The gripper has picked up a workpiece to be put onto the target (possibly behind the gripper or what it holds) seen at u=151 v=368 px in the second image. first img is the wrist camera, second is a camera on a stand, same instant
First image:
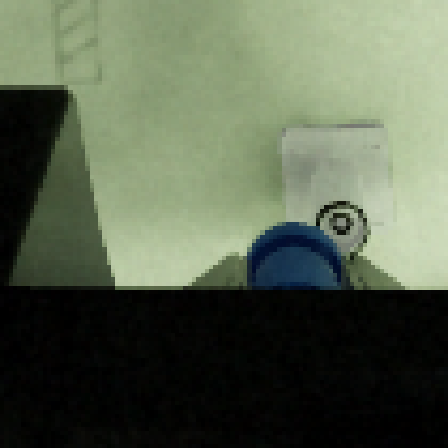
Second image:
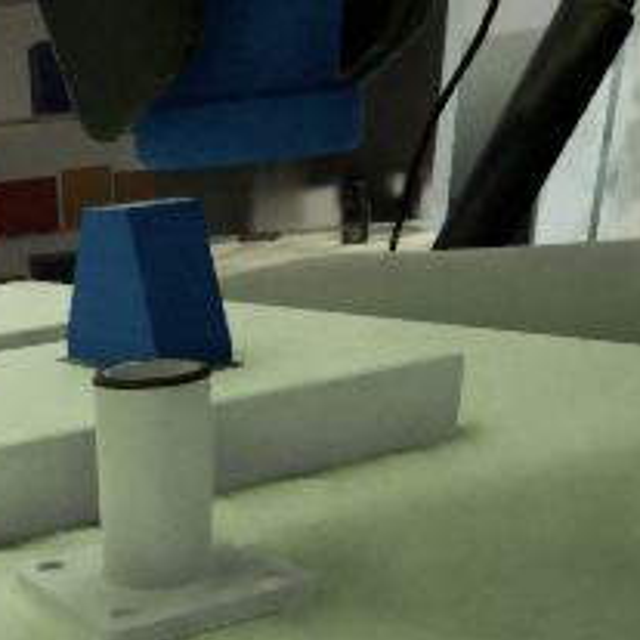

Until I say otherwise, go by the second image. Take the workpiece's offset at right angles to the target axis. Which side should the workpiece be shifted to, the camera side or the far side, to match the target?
The camera side, 3.2 mm.
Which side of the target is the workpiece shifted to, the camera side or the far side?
The far side, 3.2 mm.
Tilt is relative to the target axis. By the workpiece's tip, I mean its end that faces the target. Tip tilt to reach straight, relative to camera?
2° toward the camera.
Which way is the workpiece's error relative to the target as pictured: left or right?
Right
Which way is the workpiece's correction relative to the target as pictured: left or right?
Left
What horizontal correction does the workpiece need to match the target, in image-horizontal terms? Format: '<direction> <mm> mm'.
left 6.5 mm
